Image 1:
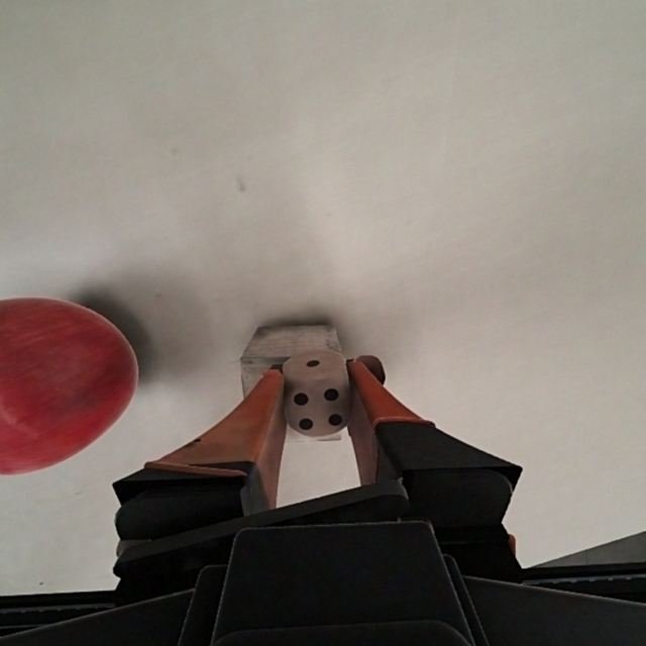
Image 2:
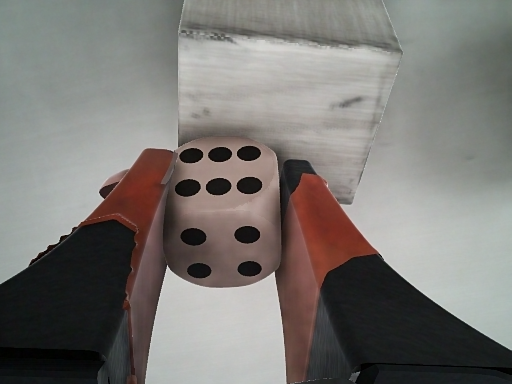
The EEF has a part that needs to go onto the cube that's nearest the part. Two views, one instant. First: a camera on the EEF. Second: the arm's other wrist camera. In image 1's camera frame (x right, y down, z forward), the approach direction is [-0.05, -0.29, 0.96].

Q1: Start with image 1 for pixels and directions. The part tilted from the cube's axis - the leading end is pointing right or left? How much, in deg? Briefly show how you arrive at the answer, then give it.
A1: Leading end at [317, 375]
20 mm back along its center line: [318, 400]
If it were straight, that would be at [318, 398]
The difference has a component of 0.2 px left
At about 2.48 px/mm, that's 0.2 / 2.48 = 0.1 mm
Its tail end leans asin(0.1 / 20) = 0° that way
Answer: 0°
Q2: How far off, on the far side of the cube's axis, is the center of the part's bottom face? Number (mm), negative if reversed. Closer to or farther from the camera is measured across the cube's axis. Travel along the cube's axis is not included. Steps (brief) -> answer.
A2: Image 1: leading end at [317, 375], cube at [293, 402]
Image 2: leading end at [225, 175], cube at [278, 132]
Let g be the gap along the axis, d the offset away from image 1's camera, and s the offset to the right in image 1
s ≈ 11.0 mm
In image 1 it looks -13.0 mm out along the axis: 0.54 g + 0.84 d - 0.06 s = -13.0
In image 2 it looks 10.1 mm out along the axis: 0.63 g - 0.76 d - 0.18 s = 10.1
Solving: g = 0.8 mm, d = -15.2 mm
Answer: -15.2
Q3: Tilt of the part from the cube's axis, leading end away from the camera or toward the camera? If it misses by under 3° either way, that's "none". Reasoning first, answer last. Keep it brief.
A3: Leading end at [317, 375]
20 mm back along its center line: [318, 400]
If it were straight, that would be at [318, 398]
The difference has a component of 1.7 px away from the camera
At about 2.18 px/mm, that's 1.7 / 2.18 = 0.8 mm
Its tail end leans asin(0.8 / 20) = 2° that way, so its leading end points toward the camera
Answer: none
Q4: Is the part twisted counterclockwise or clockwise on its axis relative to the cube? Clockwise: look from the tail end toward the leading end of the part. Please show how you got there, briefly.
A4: Across its leading end, its midline runs from [289, 379] to [344, 371]
Matched to the cube, that would run from [289, 375] to [344, 374]
So it's rolled about 8° counterclockwise
Answer: counterclockwise
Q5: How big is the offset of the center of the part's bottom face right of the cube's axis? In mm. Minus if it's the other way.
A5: 11.0
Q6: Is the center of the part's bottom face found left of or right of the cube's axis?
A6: right
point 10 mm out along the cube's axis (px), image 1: [291, 414]
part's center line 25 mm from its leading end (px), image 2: [222, 249]
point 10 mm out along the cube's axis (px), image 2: [279, 160]
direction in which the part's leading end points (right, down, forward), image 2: [-0.02, -0.68, 0.73]
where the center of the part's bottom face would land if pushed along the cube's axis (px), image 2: [225, 173]
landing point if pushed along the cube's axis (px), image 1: [317, 374]
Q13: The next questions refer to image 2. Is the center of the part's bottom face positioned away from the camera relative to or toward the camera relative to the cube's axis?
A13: away
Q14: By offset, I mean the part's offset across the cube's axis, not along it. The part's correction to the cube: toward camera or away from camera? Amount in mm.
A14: Toward camera, 13.4 mm.
